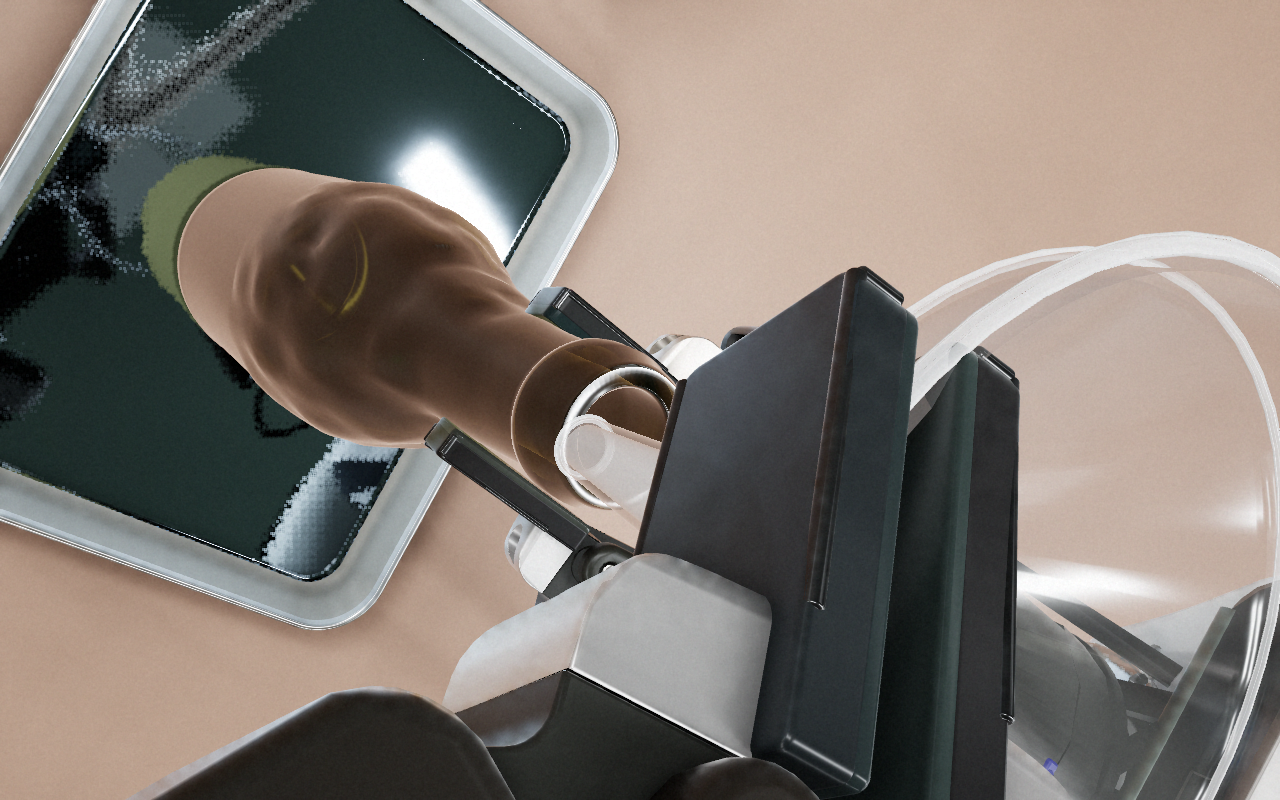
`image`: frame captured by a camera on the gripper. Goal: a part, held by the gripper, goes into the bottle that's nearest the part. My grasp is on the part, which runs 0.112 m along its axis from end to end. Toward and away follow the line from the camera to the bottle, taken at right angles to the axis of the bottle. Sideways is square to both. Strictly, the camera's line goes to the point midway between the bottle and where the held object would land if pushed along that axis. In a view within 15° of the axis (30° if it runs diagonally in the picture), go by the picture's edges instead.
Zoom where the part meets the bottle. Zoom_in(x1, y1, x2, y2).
zoom_in(330, 290, 700, 660)
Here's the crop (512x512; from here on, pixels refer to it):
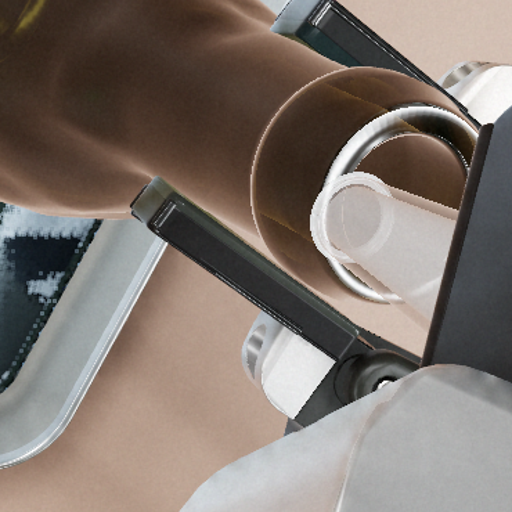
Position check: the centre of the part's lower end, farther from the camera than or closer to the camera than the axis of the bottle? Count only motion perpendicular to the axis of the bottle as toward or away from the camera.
Closer
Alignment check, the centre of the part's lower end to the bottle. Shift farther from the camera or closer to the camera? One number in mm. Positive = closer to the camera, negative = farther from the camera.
-8.9
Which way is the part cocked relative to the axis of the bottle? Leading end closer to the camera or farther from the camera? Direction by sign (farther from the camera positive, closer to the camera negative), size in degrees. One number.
-1.0
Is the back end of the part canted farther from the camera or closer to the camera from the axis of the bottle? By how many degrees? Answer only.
Farther, 1.0 degrees
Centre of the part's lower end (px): (350, 216)
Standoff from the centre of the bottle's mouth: 2.1 mm
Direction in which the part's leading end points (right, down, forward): [-0.50, -0.23, 0.83]
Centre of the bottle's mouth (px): (410, 205)
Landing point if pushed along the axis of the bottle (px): (343, 212)
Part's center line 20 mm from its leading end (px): (426, 259)
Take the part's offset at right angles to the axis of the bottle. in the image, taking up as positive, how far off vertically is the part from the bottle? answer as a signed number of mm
-5.0 mm
